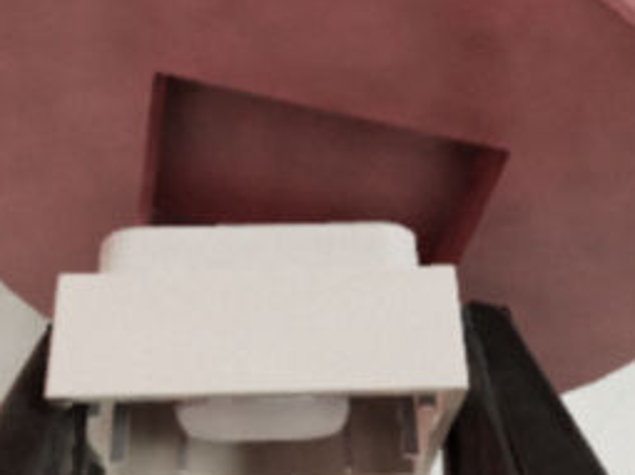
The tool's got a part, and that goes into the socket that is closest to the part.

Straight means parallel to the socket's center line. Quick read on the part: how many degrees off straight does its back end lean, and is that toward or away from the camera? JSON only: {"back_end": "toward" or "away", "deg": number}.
{"back_end": "away", "deg": 12}

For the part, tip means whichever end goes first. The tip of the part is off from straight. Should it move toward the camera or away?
away

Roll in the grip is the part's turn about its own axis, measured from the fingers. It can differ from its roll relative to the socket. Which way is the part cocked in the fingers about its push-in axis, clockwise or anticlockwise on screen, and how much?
anticlockwise, 2°

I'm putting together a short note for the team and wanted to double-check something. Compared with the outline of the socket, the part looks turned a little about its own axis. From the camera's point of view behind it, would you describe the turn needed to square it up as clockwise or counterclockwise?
Clockwise

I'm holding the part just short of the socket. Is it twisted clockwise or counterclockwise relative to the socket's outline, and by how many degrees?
Counterclockwise, 9 degrees.

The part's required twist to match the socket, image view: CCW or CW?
CW

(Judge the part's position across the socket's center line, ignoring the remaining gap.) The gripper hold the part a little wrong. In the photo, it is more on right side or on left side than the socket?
Left side

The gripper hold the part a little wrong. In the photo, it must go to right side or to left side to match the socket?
Right side

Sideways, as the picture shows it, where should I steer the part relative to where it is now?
Further right

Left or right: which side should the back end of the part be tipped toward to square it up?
Left

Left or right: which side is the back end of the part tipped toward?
Right
